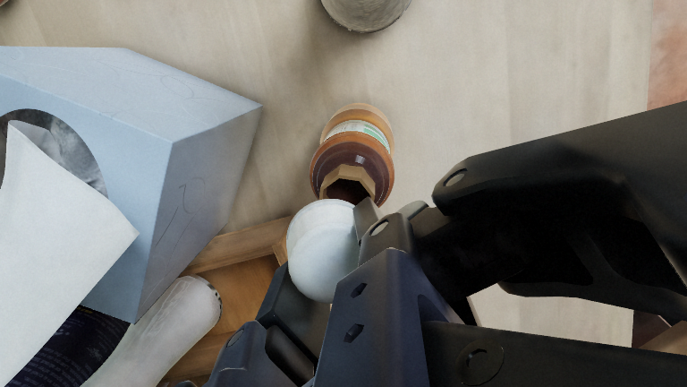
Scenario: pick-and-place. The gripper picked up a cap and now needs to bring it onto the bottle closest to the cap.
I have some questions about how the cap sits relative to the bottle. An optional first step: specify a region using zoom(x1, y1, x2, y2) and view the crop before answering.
zoom(220, 150, 390, 320)
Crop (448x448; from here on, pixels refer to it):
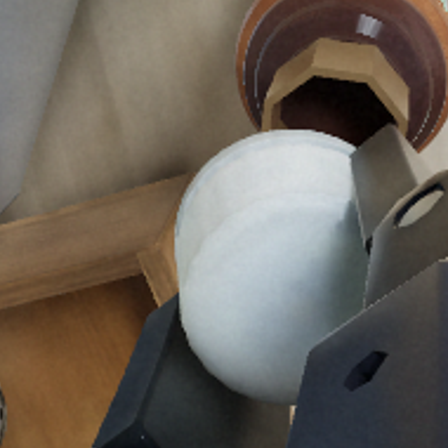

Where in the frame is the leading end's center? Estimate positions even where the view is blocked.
(288, 234)

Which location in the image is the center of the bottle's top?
(332, 138)

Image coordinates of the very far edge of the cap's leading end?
(267, 333)

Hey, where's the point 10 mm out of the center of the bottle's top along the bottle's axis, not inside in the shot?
(327, 163)

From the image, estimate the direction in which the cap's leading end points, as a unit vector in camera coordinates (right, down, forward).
[-0.11, -0.32, 0.94]

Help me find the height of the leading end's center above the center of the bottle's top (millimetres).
28.6 mm

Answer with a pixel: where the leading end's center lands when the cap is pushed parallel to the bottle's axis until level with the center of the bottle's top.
(310, 152)

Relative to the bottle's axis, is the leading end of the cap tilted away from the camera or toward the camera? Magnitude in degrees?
away, 4 degrees

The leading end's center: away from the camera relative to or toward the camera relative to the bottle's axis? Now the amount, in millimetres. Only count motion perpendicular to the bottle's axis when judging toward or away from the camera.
away, 3.2 mm

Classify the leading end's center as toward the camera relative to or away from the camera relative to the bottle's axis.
away

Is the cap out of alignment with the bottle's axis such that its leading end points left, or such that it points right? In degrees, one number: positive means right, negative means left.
-11

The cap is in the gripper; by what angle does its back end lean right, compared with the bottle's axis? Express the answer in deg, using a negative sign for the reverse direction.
+11
